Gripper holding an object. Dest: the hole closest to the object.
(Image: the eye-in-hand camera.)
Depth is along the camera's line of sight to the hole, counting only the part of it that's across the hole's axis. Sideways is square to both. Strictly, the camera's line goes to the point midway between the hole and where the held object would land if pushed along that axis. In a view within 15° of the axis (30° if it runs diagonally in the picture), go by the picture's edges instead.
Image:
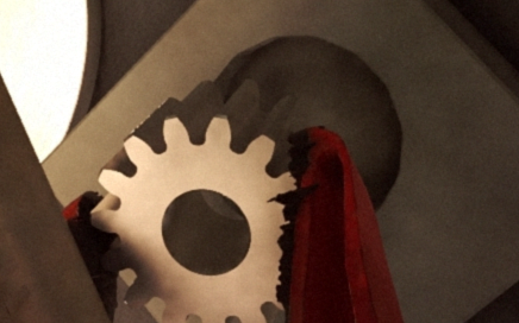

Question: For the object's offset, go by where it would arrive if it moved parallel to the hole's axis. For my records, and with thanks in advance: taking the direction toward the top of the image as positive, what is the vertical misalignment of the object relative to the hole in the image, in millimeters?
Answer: -1.4 mm

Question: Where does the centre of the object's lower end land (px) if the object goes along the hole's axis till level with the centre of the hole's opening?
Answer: (266, 164)

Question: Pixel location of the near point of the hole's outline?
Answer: (386, 86)

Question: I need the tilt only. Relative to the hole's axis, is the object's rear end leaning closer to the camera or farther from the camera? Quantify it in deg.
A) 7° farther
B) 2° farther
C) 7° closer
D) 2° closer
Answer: D

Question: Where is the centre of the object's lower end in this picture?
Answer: (236, 182)

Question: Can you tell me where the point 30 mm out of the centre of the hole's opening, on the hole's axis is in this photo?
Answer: (250, 165)

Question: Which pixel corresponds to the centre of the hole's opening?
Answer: (297, 138)

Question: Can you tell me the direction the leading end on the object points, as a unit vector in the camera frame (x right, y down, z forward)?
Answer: [0.26, -0.21, 0.94]

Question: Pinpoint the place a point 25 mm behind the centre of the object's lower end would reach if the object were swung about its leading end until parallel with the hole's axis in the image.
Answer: (187, 212)

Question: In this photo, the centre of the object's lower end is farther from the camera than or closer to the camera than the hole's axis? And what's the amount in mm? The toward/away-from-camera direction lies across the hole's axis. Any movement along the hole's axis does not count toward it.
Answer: Farther, 8.9 mm

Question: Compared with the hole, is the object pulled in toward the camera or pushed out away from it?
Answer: Pushed out

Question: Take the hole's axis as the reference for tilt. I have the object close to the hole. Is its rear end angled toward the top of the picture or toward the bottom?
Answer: Bottom

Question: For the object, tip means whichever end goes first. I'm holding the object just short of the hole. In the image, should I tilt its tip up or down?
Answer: Down

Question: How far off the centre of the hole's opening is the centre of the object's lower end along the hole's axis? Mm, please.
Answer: 18.8 mm
